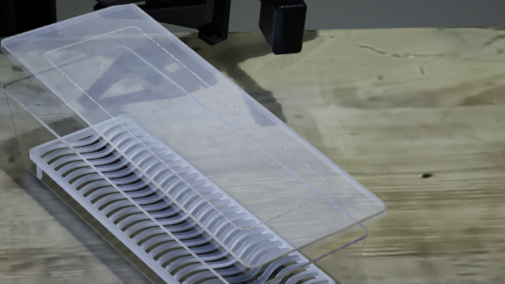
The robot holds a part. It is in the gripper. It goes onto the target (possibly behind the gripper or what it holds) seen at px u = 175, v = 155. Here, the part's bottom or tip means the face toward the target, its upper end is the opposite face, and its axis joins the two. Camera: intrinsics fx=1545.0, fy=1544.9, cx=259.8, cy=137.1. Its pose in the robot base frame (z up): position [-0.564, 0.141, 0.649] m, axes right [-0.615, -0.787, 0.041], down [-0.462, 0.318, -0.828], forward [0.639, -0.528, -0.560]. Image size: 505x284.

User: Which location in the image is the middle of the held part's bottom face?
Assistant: [182, 126]
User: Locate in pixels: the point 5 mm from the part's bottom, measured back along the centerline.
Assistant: [183, 120]
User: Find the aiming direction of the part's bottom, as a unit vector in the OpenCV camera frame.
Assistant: [-0.09, 0.81, 0.58]
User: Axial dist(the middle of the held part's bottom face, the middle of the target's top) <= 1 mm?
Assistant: No
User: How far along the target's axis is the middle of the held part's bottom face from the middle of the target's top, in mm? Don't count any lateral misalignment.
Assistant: 19.1 mm
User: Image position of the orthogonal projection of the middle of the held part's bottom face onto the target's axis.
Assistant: [175, 130]
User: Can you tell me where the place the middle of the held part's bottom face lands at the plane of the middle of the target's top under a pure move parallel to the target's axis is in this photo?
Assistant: [182, 150]
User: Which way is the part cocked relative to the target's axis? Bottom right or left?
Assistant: Left
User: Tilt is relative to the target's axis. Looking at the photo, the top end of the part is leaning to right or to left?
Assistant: right
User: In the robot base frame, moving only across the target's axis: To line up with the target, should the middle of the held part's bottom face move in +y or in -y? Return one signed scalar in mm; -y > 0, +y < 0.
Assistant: -6.4
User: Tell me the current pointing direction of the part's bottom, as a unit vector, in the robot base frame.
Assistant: [0.05, 0.03, -1.00]
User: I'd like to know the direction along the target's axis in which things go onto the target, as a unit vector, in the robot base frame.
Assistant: [0.00, 0.00, -1.00]
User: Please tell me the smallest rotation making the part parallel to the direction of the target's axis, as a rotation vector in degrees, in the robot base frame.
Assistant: [-2, 3, 0]
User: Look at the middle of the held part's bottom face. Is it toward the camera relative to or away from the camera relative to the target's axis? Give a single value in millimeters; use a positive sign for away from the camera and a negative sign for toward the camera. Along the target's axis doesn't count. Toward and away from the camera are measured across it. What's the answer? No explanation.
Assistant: 4.8
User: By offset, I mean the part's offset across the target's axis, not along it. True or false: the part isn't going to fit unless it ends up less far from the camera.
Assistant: True
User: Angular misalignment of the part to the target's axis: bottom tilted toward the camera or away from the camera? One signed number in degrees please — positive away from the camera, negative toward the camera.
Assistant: 1.4
